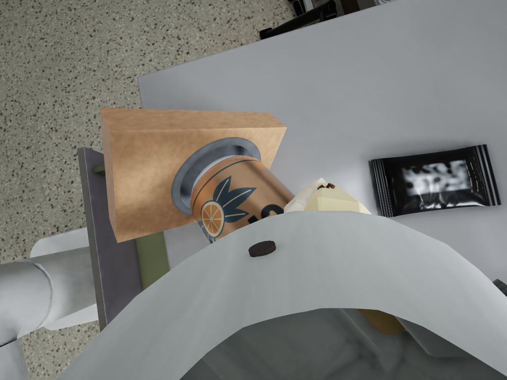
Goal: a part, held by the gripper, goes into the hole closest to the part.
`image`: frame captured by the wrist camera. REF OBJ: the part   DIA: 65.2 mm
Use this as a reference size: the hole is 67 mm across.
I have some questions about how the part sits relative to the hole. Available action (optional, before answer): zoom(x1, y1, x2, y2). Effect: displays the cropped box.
zoom(160, 100, 290, 230)
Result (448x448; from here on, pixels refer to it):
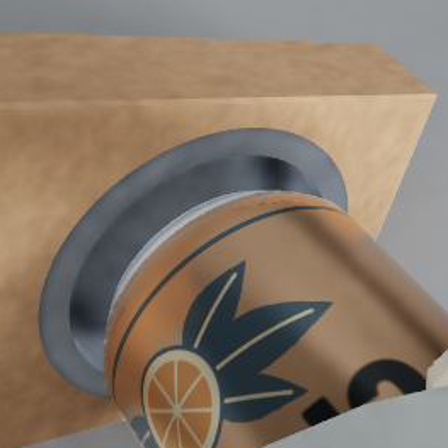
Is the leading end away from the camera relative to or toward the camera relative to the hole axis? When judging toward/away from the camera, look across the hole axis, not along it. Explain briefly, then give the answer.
Leading end at [215, 285], hole at [207, 277]
Gap along the axis ≈ 6.6 mm
Pushed straight in, it lands at [201, 267]
Its miss has a component of 11.3 px toward the camera
Scale that way ≈ 2.73 px/mm
Offset = 11.3 / 2.73 = 4.1 mm
=> Toward
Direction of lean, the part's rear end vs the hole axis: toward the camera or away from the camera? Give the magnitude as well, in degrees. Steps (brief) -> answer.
If it were straight, the part would be seen about 52° from end-on
It's seen about 53° from end-on
Its rear end leans 53 - 52 = 1° away from the camera, so its leading end points toward the camera
=> Away, 1°
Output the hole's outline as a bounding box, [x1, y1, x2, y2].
[69, 155, 325, 381]
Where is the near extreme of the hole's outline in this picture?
[143, 194]
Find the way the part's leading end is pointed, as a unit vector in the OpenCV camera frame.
[-0.57, -0.64, 0.52]
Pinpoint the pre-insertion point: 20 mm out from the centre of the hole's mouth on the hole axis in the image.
[250, 333]
